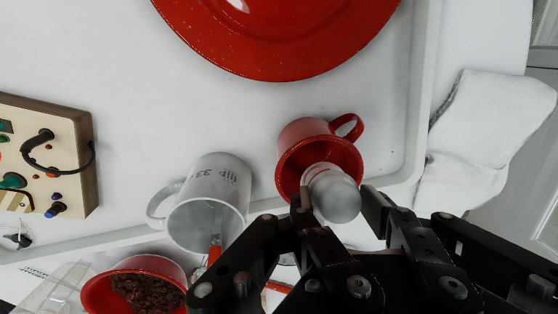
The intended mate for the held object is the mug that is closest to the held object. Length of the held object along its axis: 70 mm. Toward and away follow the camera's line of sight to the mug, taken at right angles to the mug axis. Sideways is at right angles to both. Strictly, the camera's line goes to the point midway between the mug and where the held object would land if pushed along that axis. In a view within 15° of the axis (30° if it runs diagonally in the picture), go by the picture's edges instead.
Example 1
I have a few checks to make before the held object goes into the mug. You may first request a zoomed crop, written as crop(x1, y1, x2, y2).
crop(180, 94, 400, 314)
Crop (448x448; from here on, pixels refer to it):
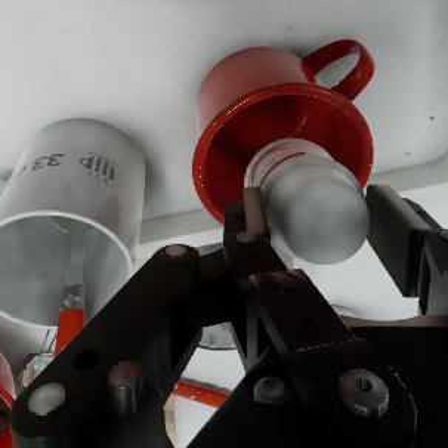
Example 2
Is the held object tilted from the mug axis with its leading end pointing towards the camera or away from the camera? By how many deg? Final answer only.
25° away
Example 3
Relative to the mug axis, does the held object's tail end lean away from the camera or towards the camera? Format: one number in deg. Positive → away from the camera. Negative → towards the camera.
-25
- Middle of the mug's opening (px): [284, 170]
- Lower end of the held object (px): [292, 185]
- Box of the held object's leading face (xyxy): [244, 138, 340, 233]
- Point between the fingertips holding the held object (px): [312, 210]
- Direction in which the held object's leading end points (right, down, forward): [0.05, -0.04, 1.00]
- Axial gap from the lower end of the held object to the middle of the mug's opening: 13.9 mm
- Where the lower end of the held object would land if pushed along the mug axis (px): [285, 170]
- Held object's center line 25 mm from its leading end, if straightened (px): [306, 219]
